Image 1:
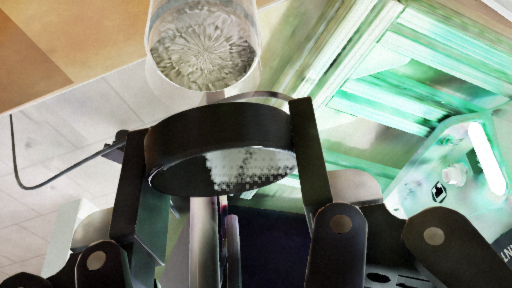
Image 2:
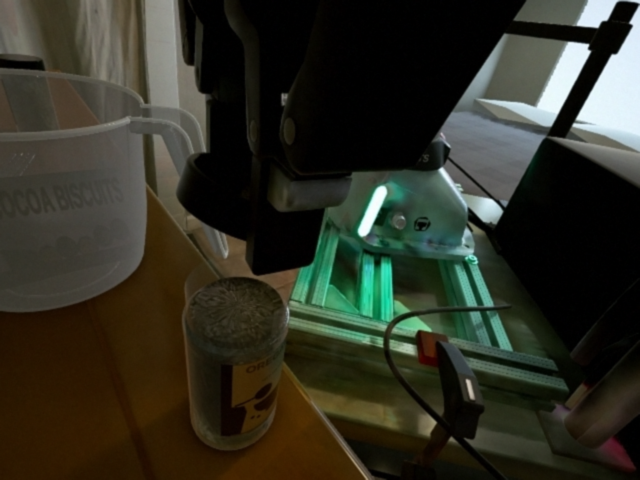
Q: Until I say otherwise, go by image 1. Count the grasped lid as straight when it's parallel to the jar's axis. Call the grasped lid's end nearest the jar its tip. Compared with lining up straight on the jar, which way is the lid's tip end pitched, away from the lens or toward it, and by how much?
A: Toward the lens, 19°
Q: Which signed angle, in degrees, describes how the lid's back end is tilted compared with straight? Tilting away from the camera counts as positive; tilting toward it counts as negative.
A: +19°
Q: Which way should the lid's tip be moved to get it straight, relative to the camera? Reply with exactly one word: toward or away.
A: away
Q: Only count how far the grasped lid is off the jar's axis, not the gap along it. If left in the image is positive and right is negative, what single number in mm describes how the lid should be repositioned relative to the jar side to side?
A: +5 mm
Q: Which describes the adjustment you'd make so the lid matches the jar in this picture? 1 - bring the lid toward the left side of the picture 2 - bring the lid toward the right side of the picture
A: 1
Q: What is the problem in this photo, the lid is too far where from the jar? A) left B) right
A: B
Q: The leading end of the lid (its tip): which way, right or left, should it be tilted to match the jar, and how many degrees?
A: Right, 6°
